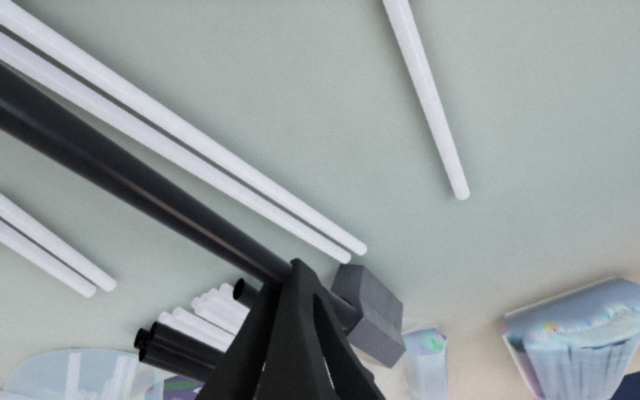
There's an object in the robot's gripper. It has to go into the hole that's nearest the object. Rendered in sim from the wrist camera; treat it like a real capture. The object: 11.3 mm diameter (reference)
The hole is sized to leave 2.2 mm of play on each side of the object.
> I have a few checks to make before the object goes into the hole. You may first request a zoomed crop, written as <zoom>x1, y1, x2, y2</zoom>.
<zoom>310, 260, 410, 360</zoom>
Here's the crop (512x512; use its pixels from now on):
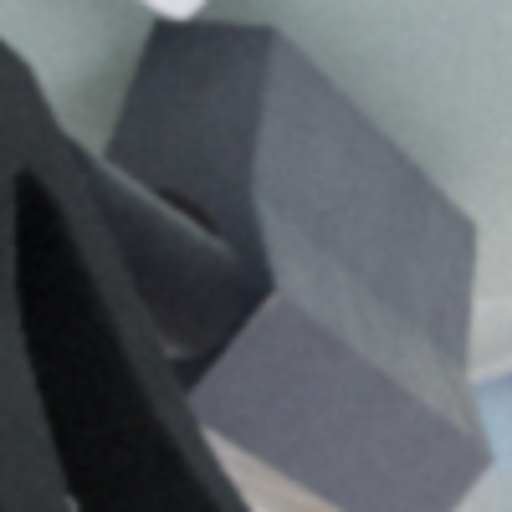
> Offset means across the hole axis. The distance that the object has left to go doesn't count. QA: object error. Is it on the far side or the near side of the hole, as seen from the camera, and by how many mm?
Near side, 6.1 mm
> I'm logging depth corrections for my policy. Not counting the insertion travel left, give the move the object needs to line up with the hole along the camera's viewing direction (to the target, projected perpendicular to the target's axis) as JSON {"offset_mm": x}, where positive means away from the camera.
{"offset_mm": 6.1}
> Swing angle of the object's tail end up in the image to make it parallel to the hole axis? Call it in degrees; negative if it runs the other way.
2
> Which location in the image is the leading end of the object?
(189, 295)
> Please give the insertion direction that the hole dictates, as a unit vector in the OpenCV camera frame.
[0.50, 0.53, 0.68]
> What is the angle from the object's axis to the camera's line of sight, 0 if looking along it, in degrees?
32
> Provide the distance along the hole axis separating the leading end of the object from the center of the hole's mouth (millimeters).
1.2
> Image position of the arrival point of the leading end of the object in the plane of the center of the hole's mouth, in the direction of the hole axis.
(194, 299)
